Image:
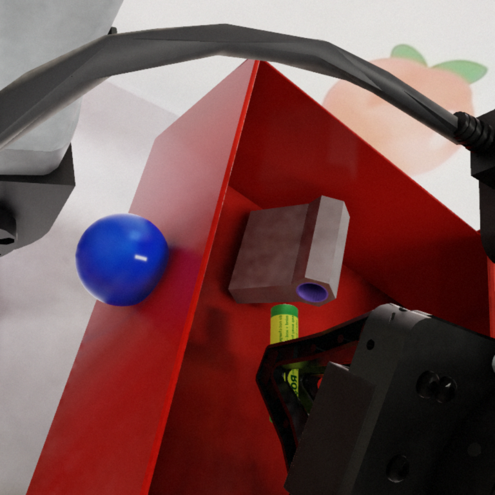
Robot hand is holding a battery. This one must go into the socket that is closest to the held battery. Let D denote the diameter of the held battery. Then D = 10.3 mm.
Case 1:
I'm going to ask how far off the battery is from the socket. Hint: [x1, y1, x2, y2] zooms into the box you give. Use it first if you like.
[170, 200, 360, 390]
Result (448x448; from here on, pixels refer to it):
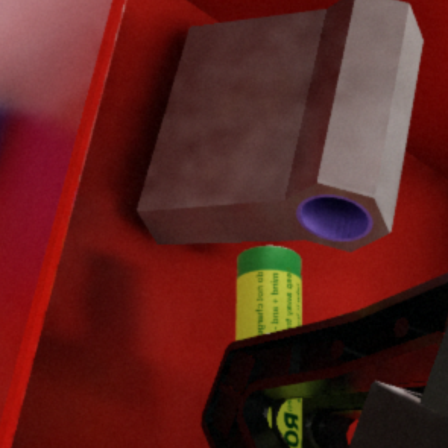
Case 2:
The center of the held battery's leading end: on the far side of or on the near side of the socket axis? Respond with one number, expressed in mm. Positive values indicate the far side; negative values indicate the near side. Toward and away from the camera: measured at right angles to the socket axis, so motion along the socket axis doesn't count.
-1.4
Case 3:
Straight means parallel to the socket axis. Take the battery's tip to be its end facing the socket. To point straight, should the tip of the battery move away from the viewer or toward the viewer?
away
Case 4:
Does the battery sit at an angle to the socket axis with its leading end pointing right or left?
Left
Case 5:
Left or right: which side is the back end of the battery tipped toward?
Right
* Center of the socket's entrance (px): (334, 218)
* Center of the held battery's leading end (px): (269, 250)
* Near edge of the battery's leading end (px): (272, 238)
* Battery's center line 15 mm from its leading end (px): (268, 339)
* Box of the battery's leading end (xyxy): [237, 238, 300, 262]
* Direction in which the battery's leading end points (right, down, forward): [0.02, -0.89, 0.46]
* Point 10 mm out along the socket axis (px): (324, 268)
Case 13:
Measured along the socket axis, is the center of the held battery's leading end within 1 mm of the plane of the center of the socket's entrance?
No
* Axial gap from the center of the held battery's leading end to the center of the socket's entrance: 10.0 mm
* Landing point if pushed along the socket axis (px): (279, 201)
